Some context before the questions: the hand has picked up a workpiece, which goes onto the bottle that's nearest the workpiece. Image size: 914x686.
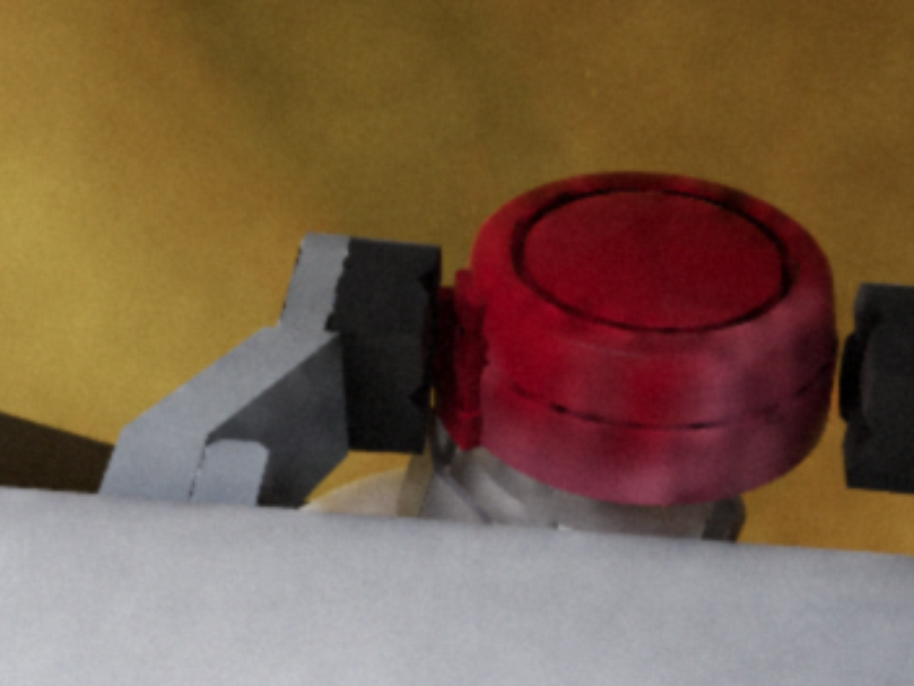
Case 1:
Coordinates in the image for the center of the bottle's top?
(593, 455)
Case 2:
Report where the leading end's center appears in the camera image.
(632, 389)
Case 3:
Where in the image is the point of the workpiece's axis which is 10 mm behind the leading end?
(638, 317)
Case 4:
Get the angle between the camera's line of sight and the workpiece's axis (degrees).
54.6
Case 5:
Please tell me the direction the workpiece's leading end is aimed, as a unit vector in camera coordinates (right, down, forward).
[-0.08, 0.81, 0.58]
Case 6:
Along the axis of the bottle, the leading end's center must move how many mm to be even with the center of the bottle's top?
9.2 mm
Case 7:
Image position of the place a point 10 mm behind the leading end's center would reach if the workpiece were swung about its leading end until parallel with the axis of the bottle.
(660, 318)
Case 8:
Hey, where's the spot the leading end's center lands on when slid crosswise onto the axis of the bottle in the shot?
(617, 393)
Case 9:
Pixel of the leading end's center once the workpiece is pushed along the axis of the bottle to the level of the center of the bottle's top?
(607, 451)
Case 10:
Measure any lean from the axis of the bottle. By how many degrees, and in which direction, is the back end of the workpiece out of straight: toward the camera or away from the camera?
6.9°, toward the camera
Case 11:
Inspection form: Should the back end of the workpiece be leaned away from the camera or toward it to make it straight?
The back end should be leaned 6.9° away from the camera.
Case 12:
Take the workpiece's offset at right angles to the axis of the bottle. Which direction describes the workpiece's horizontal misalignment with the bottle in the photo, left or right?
Right
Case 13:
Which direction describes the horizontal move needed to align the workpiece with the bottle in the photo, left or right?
Left
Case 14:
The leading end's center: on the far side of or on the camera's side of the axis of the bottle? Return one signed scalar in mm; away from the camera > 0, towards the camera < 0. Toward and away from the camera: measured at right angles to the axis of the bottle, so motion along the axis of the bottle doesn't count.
2.0
